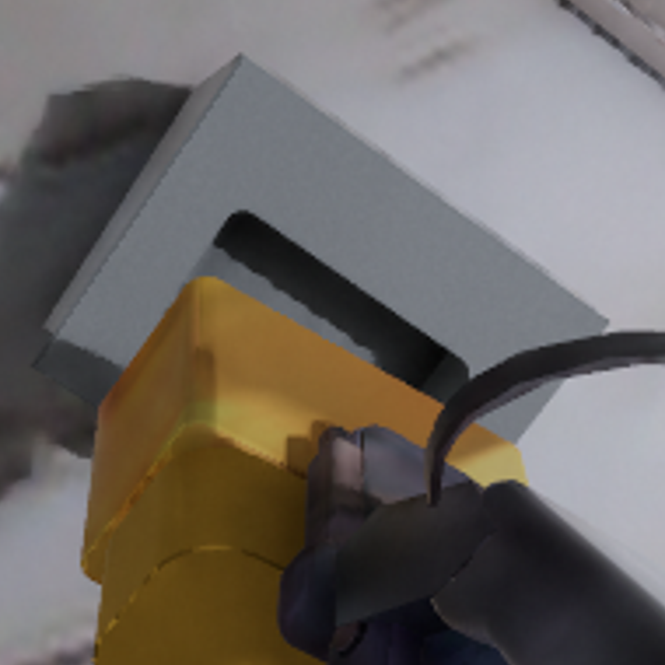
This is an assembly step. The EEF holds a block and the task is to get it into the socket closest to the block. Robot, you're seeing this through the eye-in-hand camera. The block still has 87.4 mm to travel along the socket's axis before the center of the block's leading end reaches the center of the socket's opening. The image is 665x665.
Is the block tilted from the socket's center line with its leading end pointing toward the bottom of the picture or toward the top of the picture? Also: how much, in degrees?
18 degrees up
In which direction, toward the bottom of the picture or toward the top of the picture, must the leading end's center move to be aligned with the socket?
Down
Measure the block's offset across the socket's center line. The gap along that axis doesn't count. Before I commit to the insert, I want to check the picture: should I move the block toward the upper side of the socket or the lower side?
Move it toward the lower side in the picture.
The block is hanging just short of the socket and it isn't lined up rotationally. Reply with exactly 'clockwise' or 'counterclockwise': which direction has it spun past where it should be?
counterclockwise
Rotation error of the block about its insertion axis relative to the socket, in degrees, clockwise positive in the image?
-2
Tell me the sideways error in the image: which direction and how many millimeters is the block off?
Left, 2.5 mm
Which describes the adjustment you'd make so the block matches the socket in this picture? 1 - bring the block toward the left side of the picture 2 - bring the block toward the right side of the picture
2
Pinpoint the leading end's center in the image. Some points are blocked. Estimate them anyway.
(315, 436)
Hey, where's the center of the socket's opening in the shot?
(315, 348)
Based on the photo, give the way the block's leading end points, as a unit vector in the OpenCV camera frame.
[-0.07, -0.56, 0.83]
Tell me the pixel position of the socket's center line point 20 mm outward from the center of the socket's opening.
(318, 372)
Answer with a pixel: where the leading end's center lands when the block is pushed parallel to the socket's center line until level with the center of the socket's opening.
(304, 315)
